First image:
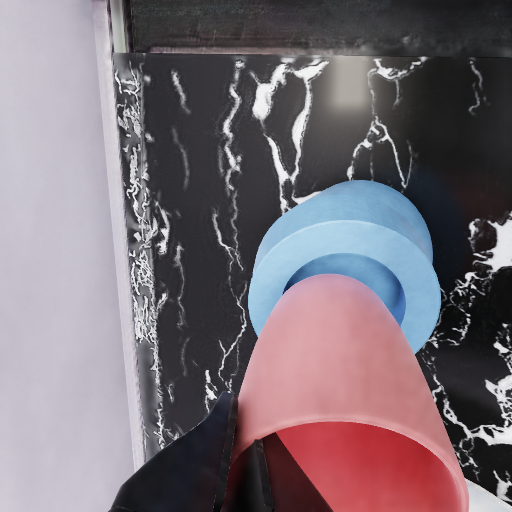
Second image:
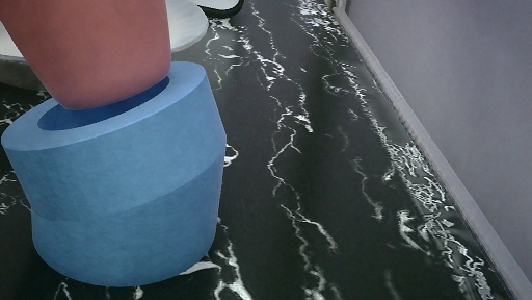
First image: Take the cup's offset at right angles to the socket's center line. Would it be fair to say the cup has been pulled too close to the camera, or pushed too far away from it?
pushed
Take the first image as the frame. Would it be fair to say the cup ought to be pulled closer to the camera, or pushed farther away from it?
pulled
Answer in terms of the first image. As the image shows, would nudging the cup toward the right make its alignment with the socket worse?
No
